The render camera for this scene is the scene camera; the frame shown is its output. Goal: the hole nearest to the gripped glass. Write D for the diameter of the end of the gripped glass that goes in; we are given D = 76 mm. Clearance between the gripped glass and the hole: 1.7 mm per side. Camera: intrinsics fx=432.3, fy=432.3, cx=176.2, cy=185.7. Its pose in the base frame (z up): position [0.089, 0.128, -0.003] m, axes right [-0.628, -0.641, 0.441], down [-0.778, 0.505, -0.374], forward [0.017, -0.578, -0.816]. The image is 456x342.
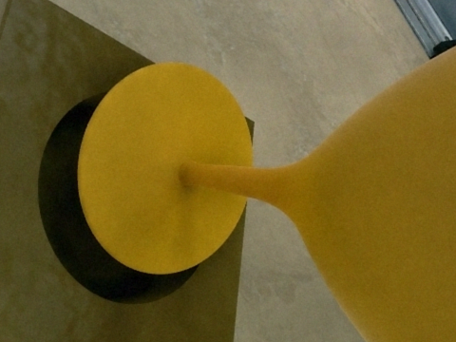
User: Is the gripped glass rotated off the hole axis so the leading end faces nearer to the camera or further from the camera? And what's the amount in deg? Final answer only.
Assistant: Further, 7°

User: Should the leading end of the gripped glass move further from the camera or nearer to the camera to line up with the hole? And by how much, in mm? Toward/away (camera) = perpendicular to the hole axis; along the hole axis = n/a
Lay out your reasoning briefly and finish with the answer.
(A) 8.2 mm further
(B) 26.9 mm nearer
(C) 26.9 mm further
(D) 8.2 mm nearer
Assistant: Leading end at (174, 170), hole at (140, 194)
Gap along the axis ≈ 12.6 mm
Pushed straight in, it lands at (153, 175)
Its miss has a component of 17.0 px further from the camera
Scale that way ≈ 2.08 px/mm
Offset = 17.0 / 2.08 = 8.2 mm
=> D

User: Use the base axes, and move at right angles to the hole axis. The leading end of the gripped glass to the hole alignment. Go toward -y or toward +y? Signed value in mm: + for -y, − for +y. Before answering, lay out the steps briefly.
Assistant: Move toward the bottom of the picture ≈ 5.9 mm, along [-0.89, 0.35, -0.28]
Move further from the camera ≈ -8.1 mm, along [-0.31, -0.94, -0.16]
y: 5.9 × 0.35 + -8.1 × -0.94 = 9.7 mm
=> -9.7

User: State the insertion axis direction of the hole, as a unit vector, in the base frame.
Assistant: [0.32, 0.05, -0.95]

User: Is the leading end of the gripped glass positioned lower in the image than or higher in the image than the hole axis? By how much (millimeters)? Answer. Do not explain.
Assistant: Higher, 5.9 mm

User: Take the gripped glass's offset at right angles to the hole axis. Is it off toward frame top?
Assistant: Yes

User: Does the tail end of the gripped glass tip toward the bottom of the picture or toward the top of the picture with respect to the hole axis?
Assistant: Down

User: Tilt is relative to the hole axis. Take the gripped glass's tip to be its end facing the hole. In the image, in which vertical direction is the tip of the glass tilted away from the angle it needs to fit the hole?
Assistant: Up

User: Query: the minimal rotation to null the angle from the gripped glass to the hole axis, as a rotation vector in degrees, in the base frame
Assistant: [11, 10, 4]

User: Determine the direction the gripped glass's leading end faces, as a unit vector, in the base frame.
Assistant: [0.48, -0.15, -0.87]

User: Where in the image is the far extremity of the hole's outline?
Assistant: (212, 177)

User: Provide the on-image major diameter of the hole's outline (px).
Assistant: 215 px

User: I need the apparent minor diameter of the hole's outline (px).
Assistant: 174 px

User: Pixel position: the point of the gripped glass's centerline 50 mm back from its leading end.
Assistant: (282, 187)

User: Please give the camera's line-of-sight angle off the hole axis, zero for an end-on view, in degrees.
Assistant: 37°

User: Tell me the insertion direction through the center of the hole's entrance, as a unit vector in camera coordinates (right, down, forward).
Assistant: [-0.65, 0.13, 0.75]

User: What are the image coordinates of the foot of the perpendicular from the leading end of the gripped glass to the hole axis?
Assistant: (161, 190)
